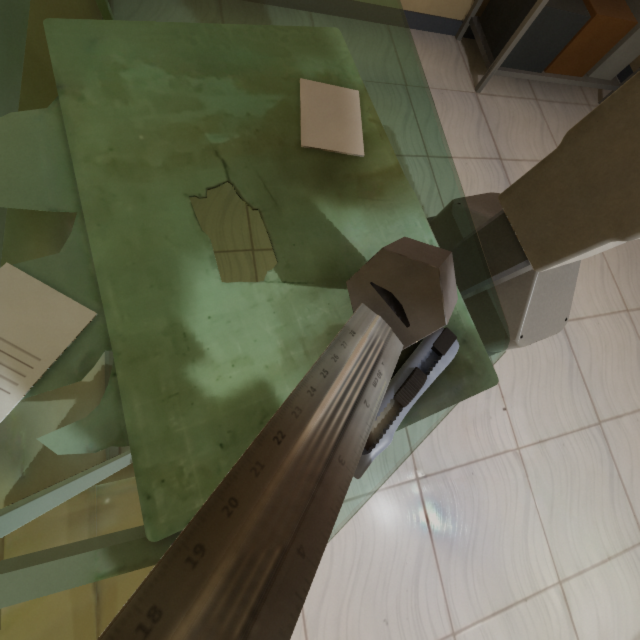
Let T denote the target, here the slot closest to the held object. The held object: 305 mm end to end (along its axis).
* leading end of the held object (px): [383, 323]
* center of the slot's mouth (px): [392, 302]
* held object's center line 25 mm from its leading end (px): [369, 349]
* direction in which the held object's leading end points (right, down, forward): [0.44, -0.46, 0.77]
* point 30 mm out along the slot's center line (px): [374, 320]
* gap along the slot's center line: 2.76 cm
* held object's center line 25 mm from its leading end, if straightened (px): [365, 344]
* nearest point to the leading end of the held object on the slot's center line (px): [376, 319]
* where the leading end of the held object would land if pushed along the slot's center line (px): [399, 305]
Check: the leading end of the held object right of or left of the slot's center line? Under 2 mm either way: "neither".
right
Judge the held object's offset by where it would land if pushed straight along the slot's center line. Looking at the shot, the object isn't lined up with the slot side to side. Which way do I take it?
Left
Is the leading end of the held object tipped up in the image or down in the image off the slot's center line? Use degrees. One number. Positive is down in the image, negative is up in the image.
-4
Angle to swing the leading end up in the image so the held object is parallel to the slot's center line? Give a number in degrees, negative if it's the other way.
-4
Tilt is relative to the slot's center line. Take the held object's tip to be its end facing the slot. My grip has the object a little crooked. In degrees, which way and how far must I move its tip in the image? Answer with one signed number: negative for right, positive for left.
-5°
